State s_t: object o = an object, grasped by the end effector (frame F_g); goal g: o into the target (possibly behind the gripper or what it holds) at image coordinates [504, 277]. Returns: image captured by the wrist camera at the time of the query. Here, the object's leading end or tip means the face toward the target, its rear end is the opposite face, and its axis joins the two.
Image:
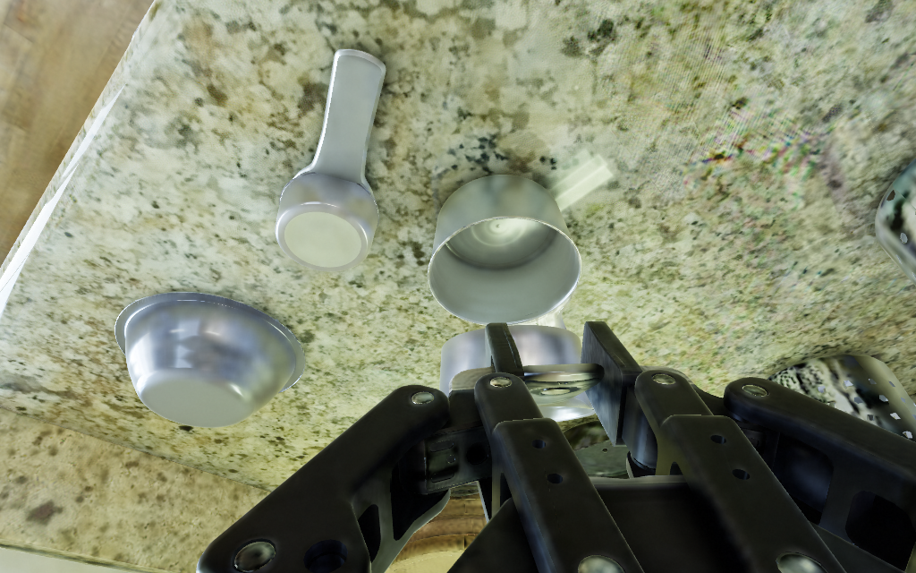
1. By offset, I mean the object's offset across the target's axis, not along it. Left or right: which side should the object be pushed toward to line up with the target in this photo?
right

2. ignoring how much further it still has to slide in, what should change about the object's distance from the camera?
make it farther

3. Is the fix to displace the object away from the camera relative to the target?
Yes

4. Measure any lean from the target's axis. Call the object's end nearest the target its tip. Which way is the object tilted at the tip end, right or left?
Right

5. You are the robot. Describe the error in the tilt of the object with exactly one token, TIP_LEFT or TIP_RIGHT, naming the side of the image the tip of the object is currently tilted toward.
TIP_RIGHT

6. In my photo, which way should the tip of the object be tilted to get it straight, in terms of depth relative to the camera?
Away from the camera
